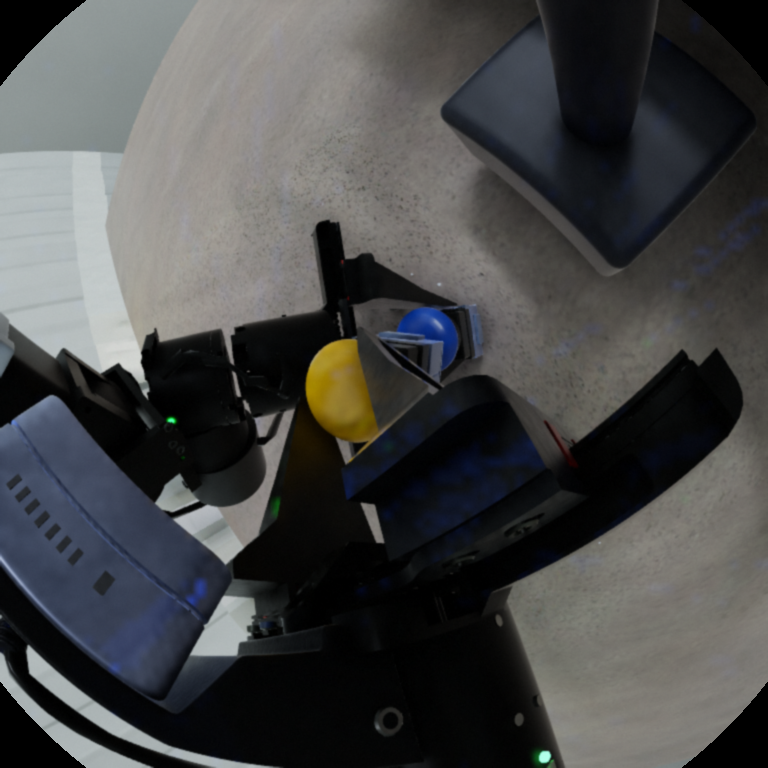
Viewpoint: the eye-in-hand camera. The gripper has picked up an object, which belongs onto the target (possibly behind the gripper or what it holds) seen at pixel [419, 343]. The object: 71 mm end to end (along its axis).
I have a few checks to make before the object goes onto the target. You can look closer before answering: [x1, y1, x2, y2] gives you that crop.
[260, 270, 450, 460]
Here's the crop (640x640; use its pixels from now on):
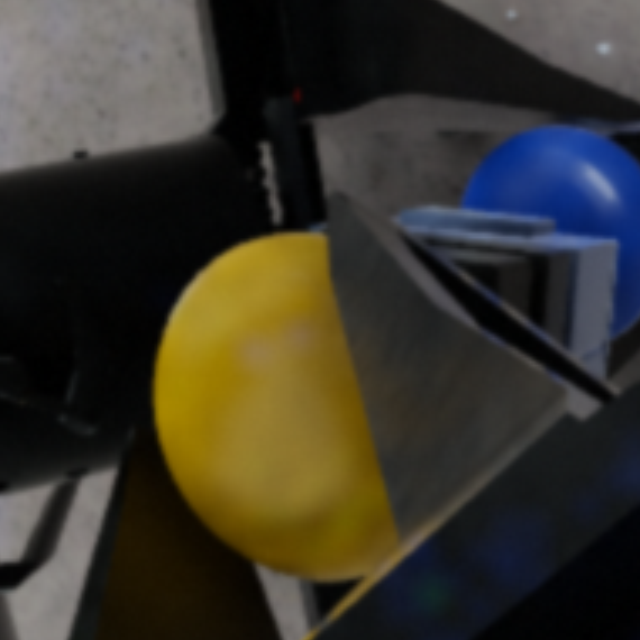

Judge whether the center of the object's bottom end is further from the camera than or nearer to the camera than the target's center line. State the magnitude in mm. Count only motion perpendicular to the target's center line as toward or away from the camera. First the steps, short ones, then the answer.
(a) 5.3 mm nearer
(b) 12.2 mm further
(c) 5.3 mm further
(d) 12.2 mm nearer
Leading end at [496, 337], target at [538, 247]
Gap along the axis ≈ 15.7 mm
Pushed straight on, it lands at [536, 319]
Its miss has a component of 26.7 px further from the camera
Scale that way ≈ 5.08 px/mm
Offset = 26.7 / 5.08 = 5.3 mm
Final answer: c

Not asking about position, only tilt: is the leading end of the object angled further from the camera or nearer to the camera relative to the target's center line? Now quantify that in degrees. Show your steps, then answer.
If it were straight, the object would be seen about 30° from end-on
It's seen about 23° from end-on
Its back end leans 30 - 23 = 7° nearer to the camera, so its leading end points further from the camera
Final answer: 7° further
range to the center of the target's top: 19.7 cm
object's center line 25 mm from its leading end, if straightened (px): [417, 371]
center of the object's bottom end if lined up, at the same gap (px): [497, 260]
